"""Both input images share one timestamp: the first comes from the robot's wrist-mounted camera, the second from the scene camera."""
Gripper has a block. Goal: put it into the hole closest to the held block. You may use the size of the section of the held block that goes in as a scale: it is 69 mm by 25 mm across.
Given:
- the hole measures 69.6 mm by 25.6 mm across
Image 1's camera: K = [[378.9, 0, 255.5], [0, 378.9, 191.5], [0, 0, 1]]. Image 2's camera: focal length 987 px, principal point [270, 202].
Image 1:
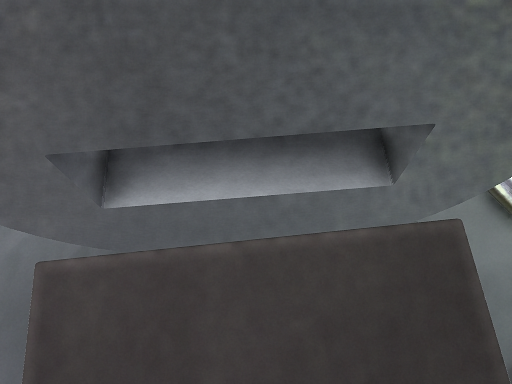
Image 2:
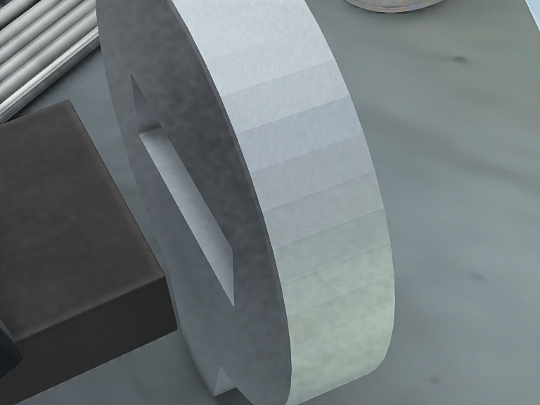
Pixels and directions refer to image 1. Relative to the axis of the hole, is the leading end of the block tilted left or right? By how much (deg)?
Left, 1°
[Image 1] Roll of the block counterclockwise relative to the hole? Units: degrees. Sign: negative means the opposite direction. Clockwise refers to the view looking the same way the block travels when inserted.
1
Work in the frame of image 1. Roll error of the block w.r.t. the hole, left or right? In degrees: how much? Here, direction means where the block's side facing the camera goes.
Left, 1°
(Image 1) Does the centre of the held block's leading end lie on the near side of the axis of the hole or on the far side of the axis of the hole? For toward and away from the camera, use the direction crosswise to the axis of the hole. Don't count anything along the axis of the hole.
Far side
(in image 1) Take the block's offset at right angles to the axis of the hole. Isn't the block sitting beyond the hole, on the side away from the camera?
Yes
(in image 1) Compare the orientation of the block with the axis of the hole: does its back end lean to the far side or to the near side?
Far side
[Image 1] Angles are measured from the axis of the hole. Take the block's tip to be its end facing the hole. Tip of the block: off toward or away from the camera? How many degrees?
Toward, 4°
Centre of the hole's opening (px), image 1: [244, 172]
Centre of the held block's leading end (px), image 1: [251, 254]
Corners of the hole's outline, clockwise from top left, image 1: [43, 154], [436, 123], [393, 185], [101, 208]
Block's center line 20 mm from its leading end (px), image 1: [262, 369]
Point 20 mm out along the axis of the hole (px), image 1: [250, 268]
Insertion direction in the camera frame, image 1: [-0.07, -0.91, 0.41]
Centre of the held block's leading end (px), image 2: [122, 209]
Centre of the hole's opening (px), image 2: [180, 185]
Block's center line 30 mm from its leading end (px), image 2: [15, 253]
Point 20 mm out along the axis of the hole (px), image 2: [111, 210]
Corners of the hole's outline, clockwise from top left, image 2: [130, 72], [232, 249], [234, 308], [138, 134]
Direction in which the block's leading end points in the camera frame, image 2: [0.89, -0.39, 0.25]
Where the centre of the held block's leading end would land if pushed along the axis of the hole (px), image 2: [181, 188]
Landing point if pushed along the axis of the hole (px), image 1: [245, 174]
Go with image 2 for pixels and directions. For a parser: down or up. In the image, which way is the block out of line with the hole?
down
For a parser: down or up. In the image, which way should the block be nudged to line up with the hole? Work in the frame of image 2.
up
